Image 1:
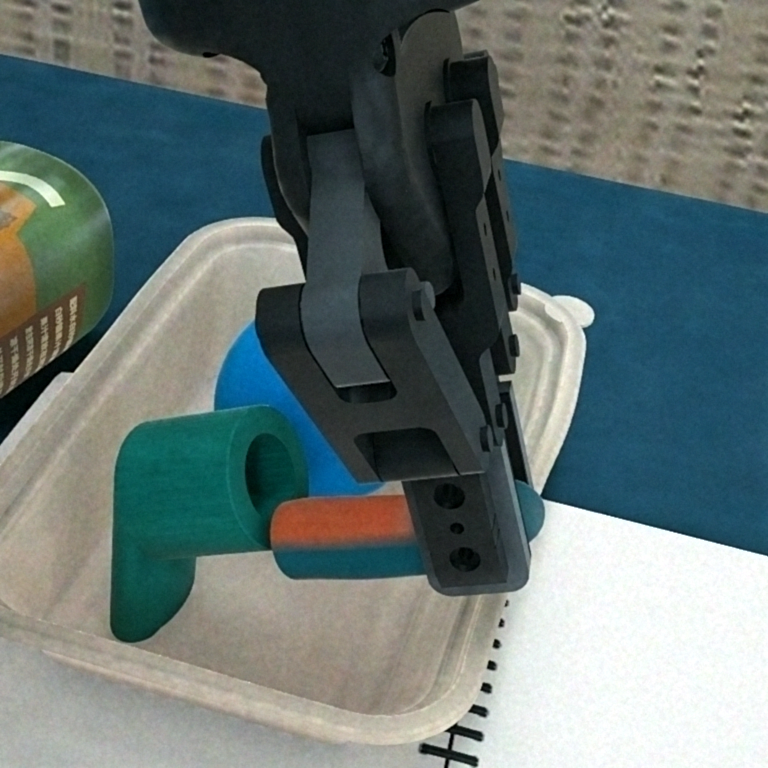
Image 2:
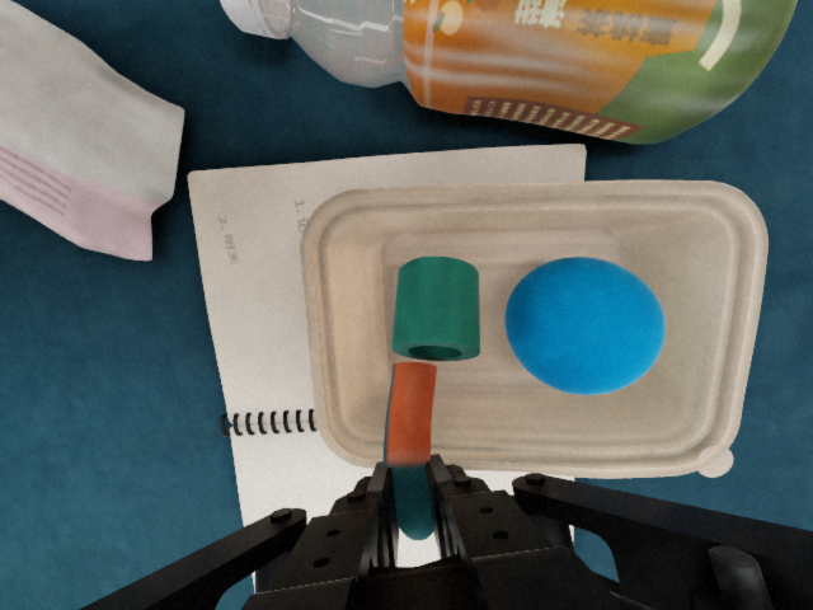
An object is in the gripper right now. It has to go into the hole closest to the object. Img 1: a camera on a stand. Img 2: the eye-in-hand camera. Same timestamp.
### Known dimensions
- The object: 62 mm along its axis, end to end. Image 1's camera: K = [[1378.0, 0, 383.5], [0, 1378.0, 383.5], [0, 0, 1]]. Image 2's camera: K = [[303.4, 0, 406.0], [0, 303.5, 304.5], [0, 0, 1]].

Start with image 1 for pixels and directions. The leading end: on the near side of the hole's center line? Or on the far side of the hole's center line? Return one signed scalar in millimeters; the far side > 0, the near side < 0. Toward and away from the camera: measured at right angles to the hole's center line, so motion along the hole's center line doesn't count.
1.2
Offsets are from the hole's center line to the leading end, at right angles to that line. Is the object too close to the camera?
No.
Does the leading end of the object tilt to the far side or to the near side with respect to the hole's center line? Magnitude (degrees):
near side, 1.4°
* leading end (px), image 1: [291, 539]
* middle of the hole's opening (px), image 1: [270, 476]
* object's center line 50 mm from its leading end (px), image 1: [488, 524]
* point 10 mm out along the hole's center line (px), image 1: [306, 472]
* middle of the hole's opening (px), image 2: [435, 352]
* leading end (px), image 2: [414, 365]
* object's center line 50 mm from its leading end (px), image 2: [408, 501]
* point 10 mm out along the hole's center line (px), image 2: [434, 378]
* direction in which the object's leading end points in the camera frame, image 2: [0.06, -0.94, 0.34]
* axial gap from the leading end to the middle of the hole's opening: 3.3 mm
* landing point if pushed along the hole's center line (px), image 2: [415, 357]
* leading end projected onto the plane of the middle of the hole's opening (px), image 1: [279, 540]
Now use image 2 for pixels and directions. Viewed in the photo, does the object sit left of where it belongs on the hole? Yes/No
Yes
